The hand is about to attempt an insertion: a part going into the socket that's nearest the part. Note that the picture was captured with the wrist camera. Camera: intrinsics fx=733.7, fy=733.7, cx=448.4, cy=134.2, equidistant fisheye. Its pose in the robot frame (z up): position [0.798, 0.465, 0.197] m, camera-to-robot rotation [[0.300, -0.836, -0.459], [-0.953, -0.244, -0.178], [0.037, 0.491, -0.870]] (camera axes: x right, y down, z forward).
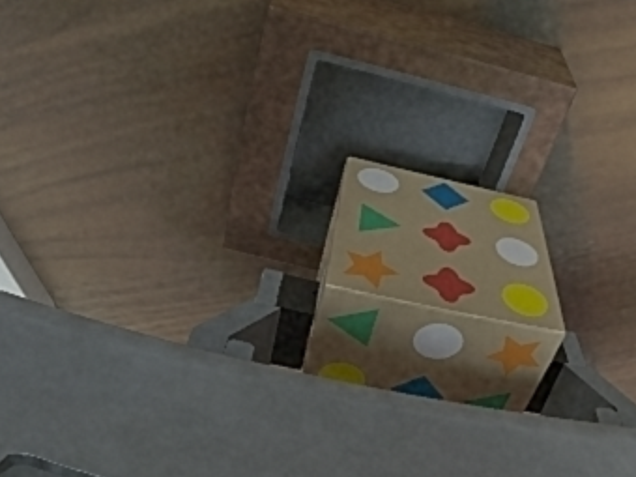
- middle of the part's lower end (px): [418, 253]
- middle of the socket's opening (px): [394, 176]
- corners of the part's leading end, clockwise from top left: [347, 154], [537, 199], [478, 335], [311, 300]
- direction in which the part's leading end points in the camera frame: [-0.03, -0.47, 0.88]
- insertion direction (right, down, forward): [-0.04, -0.49, 0.87]
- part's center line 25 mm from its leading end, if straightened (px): [418, 312]
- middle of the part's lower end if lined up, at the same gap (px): [394, 179]
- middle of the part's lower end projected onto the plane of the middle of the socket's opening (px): [418, 249]
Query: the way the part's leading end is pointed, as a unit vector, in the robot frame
[-0.02, -0.02, -1.00]
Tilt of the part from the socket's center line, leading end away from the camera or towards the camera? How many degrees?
1 degree away
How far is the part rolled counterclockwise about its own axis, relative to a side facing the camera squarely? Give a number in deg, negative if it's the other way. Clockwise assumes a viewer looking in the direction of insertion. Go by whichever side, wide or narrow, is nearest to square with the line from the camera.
-15
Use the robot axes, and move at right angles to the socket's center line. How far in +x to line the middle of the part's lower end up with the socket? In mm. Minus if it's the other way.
23
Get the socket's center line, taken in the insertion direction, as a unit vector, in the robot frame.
[0.00, 0.00, -1.00]
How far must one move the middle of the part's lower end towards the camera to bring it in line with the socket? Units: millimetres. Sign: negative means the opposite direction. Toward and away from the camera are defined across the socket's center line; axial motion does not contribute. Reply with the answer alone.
26
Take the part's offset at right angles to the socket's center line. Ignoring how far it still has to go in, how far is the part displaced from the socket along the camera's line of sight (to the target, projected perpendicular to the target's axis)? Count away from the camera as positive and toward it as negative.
+26 mm
